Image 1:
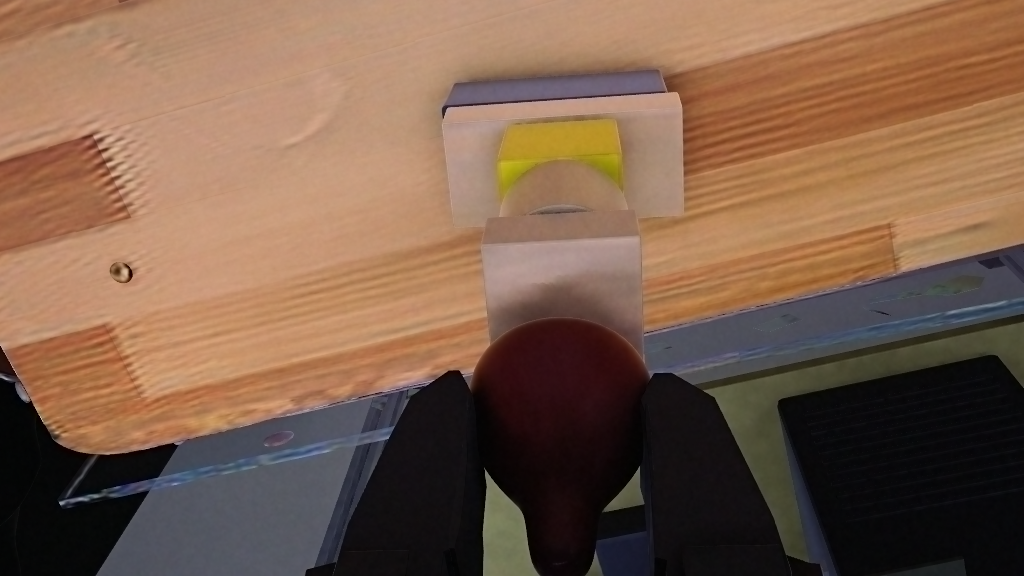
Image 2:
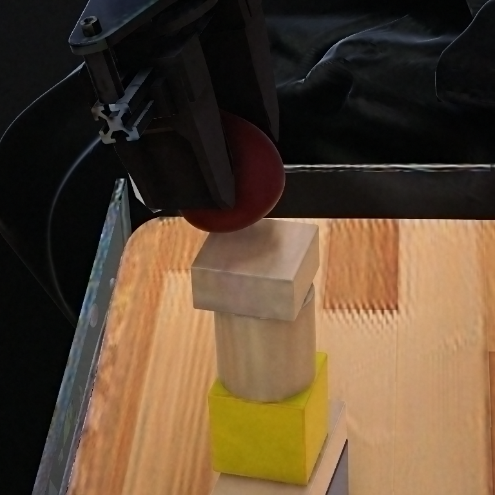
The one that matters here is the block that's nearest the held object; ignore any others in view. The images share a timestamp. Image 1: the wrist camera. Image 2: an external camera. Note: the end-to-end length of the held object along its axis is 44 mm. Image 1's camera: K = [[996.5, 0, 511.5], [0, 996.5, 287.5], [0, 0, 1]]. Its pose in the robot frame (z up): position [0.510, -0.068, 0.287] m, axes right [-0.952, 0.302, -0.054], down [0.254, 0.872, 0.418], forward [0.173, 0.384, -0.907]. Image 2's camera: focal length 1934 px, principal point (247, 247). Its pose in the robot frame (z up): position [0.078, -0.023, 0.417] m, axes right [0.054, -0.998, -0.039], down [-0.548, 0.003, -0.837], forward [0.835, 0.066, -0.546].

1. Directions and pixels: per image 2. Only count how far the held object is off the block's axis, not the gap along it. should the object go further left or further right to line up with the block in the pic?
further right
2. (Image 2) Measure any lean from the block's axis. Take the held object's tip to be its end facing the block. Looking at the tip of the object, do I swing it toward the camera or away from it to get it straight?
Away
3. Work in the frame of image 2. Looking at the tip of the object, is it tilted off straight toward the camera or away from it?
Toward
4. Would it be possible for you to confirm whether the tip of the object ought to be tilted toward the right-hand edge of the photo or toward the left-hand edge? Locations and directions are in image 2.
It ought to be tilted toward the left-hand edge.
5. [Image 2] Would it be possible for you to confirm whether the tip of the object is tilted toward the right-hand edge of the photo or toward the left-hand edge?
It is tilted toward the right-hand edge.
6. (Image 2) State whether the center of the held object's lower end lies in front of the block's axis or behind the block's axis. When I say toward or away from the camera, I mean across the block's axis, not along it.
behind
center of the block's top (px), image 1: (564, 314)
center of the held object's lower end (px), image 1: (560, 354)
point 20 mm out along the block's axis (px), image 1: (563, 366)
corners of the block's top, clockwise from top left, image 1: (478, 244), (642, 235), (646, 380), (492, 386)
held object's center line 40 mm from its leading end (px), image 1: (562, 559)
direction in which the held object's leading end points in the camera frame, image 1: [0.03, -0.74, 0.67]
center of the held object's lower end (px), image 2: (243, 212)
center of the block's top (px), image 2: (255, 244)
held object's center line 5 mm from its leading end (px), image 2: (236, 198)
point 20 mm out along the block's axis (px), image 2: (252, 184)
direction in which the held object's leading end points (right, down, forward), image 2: [0.41, 0.82, 0.40]
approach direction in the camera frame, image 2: [0.04, 0.84, 0.55]
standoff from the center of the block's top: 1.0 cm
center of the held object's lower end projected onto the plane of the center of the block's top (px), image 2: (245, 241)
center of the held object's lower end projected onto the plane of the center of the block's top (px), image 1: (560, 330)
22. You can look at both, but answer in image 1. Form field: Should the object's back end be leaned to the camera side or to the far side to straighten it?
The back end should be leaned 23° to the camera side.
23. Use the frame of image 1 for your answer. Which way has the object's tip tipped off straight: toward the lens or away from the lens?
Toward the lens, by 23°.
